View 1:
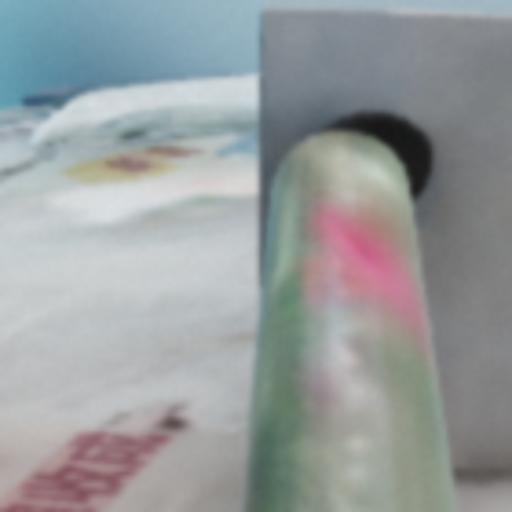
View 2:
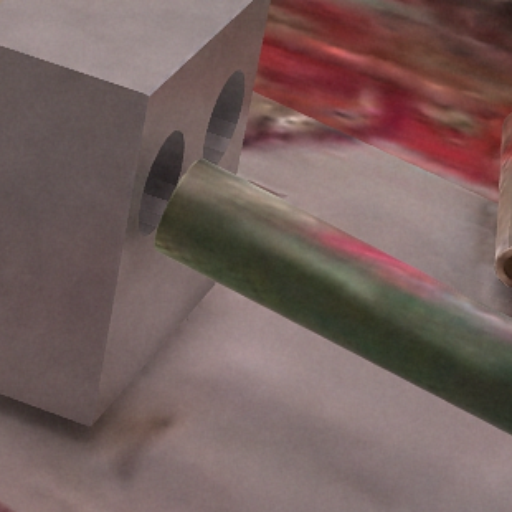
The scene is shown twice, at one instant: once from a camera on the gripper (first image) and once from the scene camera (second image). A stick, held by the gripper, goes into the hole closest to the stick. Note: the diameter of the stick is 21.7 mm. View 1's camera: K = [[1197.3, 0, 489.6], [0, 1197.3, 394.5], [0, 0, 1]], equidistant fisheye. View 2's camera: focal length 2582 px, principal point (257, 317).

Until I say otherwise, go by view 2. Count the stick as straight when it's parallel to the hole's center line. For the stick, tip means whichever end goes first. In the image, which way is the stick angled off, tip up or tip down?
Tip up
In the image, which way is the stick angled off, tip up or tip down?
Tip up
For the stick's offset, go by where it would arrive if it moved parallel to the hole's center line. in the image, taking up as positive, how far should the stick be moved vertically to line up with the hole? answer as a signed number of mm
+3.0 mm
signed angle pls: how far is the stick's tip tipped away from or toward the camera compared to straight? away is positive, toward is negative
-4.3°
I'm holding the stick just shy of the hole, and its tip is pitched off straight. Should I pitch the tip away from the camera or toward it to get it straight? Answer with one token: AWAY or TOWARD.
AWAY
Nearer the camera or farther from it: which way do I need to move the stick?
Farther from it.
